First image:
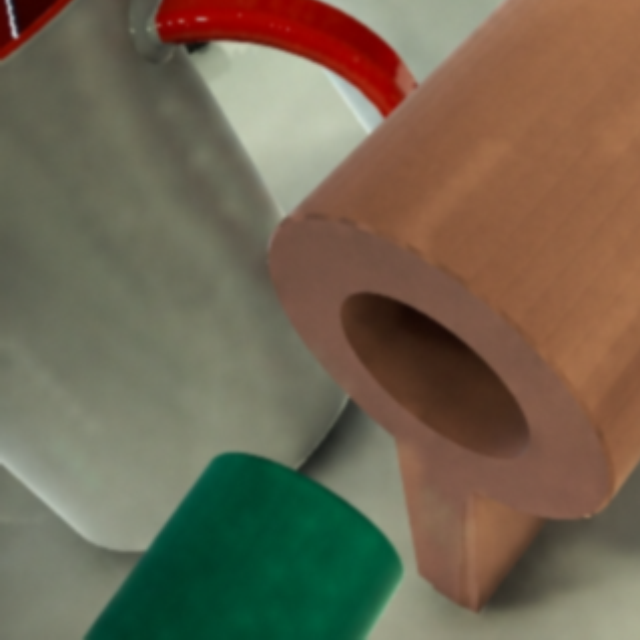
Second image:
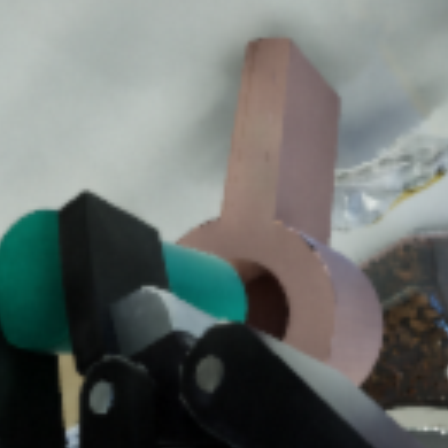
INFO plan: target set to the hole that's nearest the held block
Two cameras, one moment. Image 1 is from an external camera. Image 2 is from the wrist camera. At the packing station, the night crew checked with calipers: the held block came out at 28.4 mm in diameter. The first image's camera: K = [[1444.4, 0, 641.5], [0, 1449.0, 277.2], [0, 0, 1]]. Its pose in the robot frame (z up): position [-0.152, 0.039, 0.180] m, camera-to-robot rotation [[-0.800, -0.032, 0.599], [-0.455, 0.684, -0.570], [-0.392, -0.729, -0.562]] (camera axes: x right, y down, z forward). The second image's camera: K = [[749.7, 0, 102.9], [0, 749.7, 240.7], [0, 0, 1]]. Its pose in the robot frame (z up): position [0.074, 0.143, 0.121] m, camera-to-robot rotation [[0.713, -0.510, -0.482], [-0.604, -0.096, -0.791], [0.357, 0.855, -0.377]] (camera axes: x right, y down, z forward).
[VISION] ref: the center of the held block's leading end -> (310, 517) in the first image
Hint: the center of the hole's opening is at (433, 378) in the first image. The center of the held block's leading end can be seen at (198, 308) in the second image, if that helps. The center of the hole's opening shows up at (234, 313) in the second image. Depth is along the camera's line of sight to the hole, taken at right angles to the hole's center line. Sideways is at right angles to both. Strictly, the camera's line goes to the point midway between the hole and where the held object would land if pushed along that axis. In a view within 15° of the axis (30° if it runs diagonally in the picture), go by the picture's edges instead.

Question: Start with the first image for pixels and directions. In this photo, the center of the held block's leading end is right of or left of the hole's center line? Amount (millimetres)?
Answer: Left, 0.5 mm

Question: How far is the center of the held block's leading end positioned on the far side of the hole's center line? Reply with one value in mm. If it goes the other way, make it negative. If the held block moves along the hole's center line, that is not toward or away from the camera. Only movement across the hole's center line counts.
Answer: -0.3

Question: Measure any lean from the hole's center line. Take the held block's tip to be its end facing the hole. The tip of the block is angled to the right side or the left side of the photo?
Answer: It is angled to the left side.

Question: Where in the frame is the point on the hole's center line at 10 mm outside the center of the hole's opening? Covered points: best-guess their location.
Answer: (387, 432)

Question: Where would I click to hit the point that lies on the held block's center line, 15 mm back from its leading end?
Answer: (242, 619)

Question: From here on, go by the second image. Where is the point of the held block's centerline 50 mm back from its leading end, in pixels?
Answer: (71, 284)

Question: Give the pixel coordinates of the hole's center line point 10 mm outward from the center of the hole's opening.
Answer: (220, 310)

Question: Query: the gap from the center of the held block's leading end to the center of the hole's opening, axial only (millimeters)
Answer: 25.1 mm

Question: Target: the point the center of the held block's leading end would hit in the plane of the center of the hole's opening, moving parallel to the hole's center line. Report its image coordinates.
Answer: (235, 314)

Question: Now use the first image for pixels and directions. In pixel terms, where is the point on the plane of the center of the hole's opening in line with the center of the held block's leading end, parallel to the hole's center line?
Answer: (431, 375)
